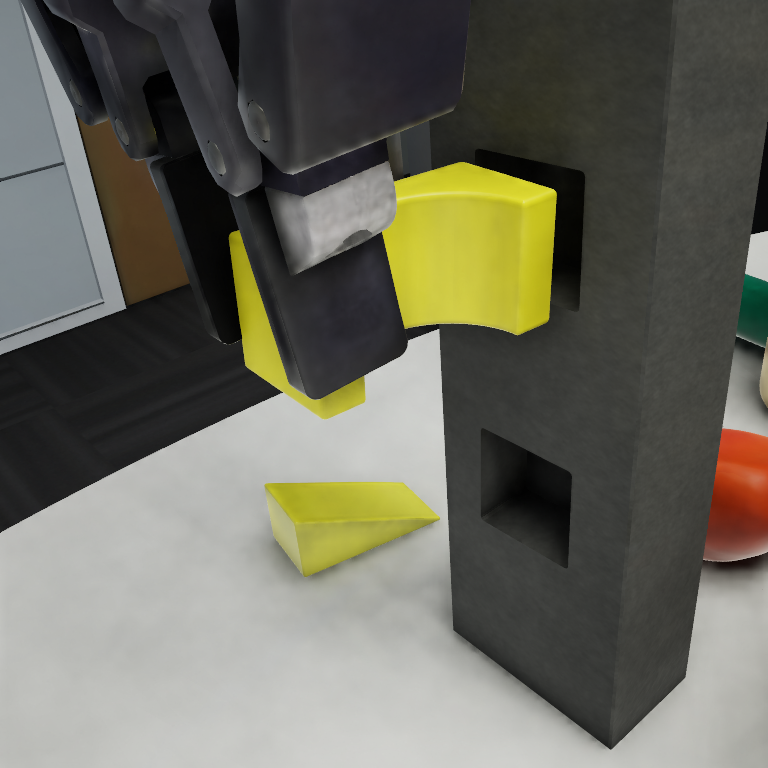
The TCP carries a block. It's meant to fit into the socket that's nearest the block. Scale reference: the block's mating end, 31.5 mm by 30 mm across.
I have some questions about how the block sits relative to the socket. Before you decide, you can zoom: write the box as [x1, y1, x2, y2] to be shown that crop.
[340, 40, 680, 380]
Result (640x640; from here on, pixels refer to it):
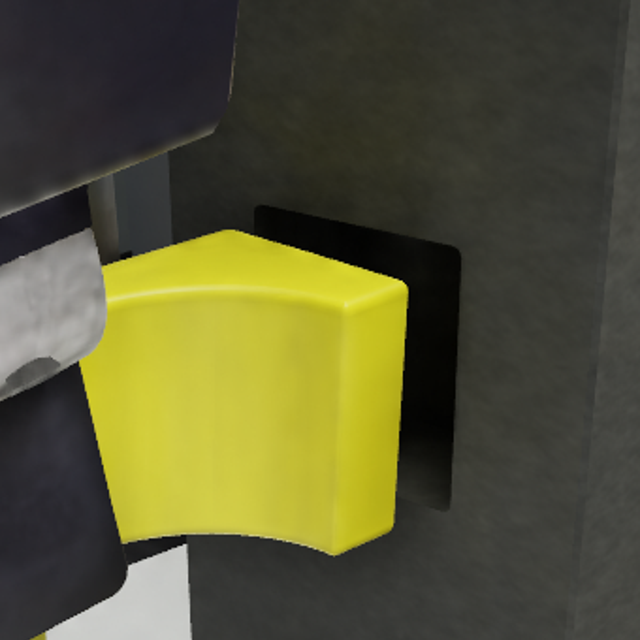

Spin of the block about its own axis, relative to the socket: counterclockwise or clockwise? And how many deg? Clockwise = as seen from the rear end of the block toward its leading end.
1.4 deg clockwise

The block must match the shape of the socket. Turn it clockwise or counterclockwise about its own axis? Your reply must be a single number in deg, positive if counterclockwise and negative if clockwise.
1.4

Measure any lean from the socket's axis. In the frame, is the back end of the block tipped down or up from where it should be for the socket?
up

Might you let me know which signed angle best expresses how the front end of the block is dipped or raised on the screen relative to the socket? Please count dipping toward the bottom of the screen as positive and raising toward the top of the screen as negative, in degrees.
+2.7°

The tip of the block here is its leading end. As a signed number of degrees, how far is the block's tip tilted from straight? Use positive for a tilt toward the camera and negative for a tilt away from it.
+1.9°

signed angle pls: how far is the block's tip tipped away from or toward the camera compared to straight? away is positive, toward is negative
-1.9°

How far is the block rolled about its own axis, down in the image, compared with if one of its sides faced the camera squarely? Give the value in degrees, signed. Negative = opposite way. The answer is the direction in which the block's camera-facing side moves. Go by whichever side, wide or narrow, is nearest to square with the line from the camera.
30.7
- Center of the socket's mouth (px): (348, 358)
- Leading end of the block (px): (312, 378)
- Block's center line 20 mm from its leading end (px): (183, 426)
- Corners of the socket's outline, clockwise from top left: (249, 197), (461, 248), (449, 522), (255, 448)
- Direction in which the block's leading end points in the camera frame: [0.79, -0.35, 0.51]
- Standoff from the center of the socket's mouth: 6.6 mm
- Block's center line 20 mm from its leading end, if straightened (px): (189, 433)
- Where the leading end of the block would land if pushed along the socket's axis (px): (349, 362)
